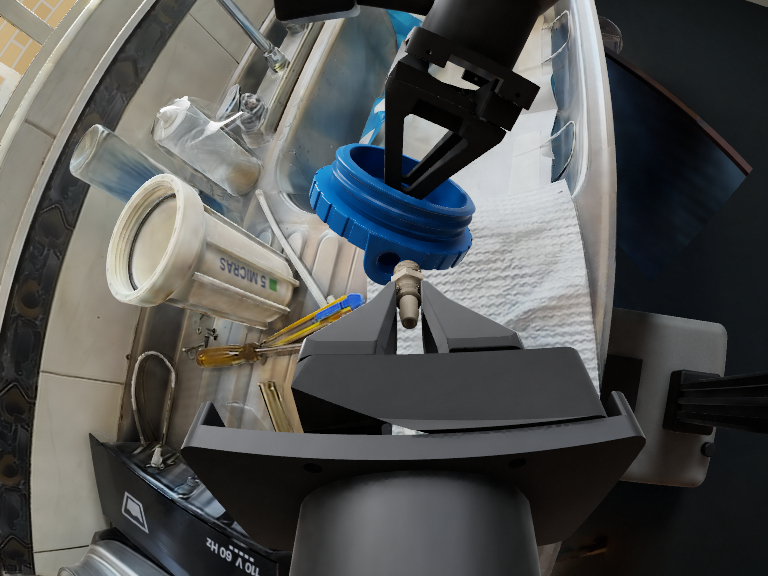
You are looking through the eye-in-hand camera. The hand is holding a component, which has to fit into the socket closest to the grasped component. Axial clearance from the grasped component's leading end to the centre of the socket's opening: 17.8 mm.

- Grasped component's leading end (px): (407, 272)
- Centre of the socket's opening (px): (389, 265)
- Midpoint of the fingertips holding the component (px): (408, 293)
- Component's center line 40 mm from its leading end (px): (409, 317)
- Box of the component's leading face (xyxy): [393, 259, 421, 284]
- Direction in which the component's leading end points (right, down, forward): [0.03, -0.47, 0.88]
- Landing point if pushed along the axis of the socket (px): (405, 253)

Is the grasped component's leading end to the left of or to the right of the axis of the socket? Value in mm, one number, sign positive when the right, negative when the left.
8.8

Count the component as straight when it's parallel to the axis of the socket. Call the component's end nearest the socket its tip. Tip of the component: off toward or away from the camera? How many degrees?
Away, 8°

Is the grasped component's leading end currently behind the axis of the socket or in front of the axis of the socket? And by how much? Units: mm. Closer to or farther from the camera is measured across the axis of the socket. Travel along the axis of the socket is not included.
In front, 6.7 mm
